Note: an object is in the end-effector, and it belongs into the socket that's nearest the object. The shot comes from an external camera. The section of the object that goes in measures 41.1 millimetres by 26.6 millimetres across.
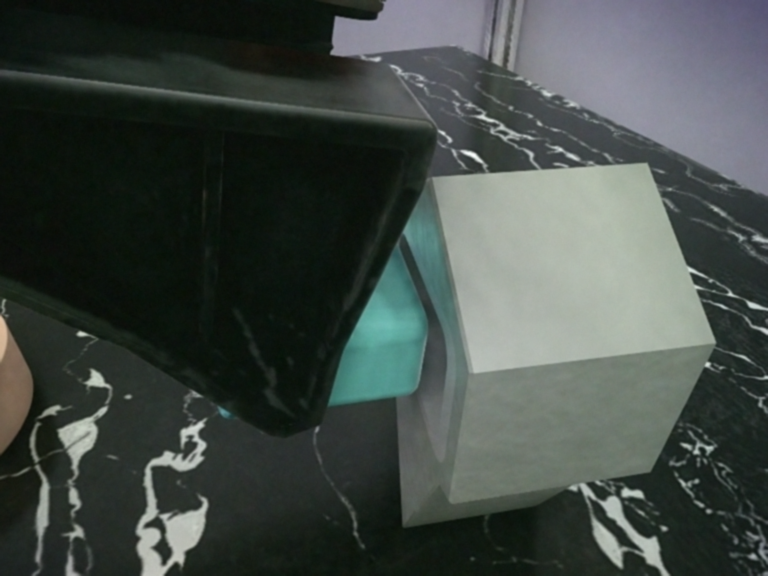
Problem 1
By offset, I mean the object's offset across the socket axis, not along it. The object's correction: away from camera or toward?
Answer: Toward the camera.
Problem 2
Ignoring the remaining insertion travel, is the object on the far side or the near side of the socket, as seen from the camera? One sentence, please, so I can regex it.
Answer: It is on the far side.
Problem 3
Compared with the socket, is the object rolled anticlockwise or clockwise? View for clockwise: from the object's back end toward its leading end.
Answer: Clockwise
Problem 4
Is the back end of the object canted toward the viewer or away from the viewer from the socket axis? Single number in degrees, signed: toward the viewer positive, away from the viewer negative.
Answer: 3
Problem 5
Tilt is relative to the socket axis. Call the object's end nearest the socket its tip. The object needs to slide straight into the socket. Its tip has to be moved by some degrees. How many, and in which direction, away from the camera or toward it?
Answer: 3 degrees, toward the camera.
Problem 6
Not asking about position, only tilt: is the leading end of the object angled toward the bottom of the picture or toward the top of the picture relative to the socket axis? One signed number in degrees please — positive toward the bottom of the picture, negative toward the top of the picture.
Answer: 1
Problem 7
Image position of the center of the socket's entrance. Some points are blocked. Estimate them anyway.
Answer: [417, 328]
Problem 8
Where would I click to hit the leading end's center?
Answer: [405, 305]
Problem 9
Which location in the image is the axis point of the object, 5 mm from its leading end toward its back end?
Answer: [385, 307]
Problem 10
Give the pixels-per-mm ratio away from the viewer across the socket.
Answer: 0.9
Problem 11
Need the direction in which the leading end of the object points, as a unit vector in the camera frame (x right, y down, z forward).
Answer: [0.97, -0.08, 0.21]
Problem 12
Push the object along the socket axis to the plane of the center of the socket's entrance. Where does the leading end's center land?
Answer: [411, 304]
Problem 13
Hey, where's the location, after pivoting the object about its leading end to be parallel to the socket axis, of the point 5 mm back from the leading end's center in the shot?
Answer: [385, 307]
